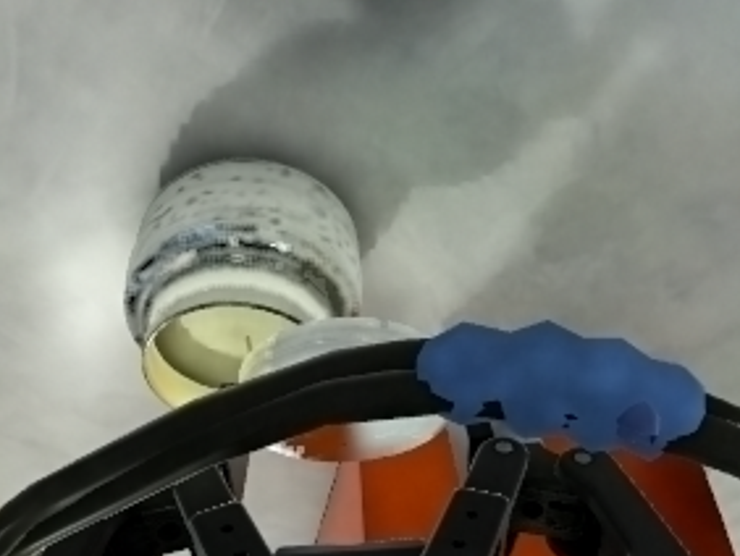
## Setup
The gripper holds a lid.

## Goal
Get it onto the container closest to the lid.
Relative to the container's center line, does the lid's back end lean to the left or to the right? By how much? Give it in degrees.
0.7° right
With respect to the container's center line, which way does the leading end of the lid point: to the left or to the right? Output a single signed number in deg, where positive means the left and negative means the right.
0.7
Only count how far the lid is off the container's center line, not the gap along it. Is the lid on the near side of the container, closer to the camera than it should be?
Yes
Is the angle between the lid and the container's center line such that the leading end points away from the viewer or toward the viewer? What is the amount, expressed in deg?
7.6° toward
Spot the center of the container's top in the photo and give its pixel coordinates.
(236, 372)
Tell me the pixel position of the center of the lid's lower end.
(345, 380)
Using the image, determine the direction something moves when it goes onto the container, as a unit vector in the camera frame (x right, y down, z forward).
[-0.04, -0.80, 0.60]
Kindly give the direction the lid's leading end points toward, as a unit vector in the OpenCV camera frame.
[-0.04, -0.87, 0.49]
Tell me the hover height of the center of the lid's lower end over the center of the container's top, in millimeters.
4.8
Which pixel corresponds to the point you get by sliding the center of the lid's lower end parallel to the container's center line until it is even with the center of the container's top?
(344, 367)
